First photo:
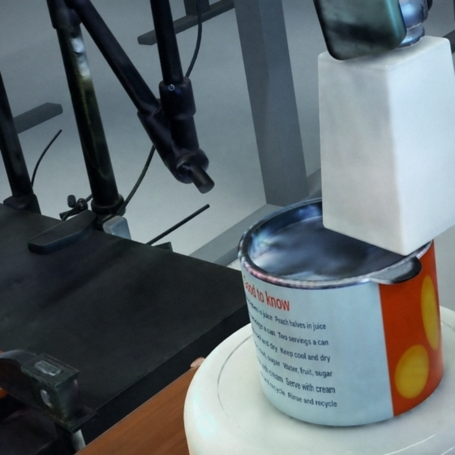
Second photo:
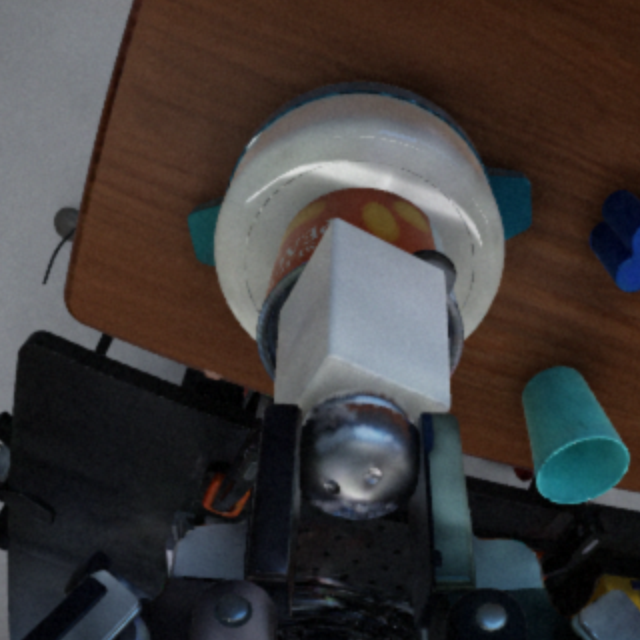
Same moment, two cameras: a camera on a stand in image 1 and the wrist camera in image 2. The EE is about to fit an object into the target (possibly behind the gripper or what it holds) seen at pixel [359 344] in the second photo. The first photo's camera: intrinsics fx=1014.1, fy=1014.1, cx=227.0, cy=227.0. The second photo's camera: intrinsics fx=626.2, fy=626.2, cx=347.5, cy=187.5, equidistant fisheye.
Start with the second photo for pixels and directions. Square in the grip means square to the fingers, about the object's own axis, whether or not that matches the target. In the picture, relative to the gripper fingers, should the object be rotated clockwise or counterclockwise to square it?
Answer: It should be rotated counterclockwise.

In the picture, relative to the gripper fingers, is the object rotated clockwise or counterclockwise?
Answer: It's rotated clockwise.

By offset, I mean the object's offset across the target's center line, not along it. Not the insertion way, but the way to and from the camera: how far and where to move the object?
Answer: 22.3 mm farther from the camera

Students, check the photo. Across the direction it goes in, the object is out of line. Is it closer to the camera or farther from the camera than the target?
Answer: Closer

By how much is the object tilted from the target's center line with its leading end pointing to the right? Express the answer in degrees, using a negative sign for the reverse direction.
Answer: 0

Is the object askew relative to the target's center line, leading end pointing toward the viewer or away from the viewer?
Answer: Away
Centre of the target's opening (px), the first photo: [333, 235]
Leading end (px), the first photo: [399, 220]
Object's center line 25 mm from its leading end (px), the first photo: [393, 148]
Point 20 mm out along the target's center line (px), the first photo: [326, 180]
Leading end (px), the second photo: [360, 292]
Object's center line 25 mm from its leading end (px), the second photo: [360, 339]
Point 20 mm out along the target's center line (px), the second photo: [359, 384]
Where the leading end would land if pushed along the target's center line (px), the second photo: [361, 282]
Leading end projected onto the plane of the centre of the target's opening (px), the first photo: [400, 237]

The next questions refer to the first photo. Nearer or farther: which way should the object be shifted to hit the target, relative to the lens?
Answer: Farther
